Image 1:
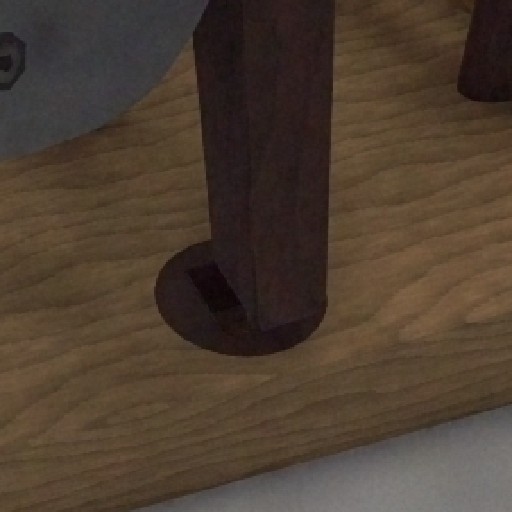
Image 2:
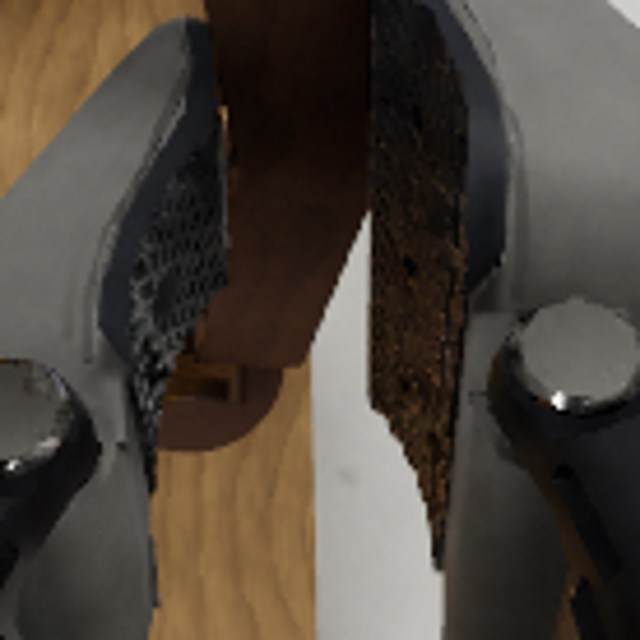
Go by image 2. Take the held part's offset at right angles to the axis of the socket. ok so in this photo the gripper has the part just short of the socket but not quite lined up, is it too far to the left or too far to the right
too far to the right
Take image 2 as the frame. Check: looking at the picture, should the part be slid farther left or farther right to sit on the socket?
Farther left
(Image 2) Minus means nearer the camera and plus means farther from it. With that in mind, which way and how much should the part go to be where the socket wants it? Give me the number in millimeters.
-2.3 mm
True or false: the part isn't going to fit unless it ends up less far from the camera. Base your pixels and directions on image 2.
True
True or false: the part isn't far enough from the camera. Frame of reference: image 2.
False
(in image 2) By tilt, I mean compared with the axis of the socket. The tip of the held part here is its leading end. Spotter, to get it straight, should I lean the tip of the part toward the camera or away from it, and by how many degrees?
Toward the camera, 3.6°
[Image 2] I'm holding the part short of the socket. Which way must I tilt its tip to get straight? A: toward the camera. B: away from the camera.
A
